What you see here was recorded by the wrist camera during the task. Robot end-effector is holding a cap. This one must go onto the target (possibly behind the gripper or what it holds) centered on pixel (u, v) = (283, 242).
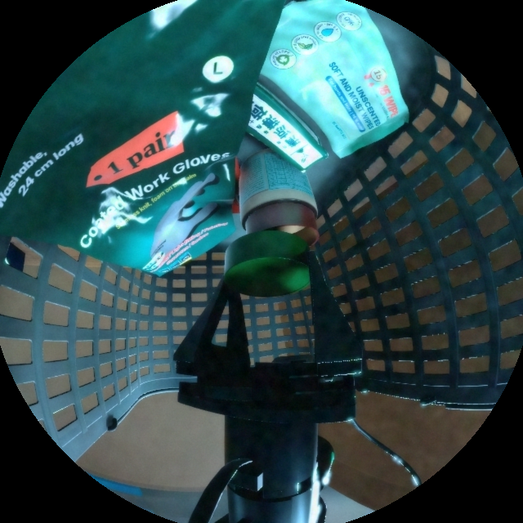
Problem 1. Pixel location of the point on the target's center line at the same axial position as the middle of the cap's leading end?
(285, 256)

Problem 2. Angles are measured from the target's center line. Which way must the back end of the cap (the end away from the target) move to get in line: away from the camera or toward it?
Away from the camera

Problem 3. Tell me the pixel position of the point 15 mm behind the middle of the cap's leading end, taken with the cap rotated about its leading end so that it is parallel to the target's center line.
(270, 276)

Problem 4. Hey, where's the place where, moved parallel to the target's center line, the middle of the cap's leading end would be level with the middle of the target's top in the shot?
(266, 244)

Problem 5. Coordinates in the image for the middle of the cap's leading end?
(268, 258)

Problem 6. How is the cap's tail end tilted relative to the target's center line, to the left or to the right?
left

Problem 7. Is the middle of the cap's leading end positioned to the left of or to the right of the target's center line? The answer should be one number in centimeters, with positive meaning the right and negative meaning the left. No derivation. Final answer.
-1.39

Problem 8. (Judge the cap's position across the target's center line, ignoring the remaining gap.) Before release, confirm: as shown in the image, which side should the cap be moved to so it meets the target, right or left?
Right

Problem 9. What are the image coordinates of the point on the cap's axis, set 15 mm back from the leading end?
(269, 275)

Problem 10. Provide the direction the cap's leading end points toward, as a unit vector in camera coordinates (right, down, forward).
[-0.03, -0.86, 0.52]
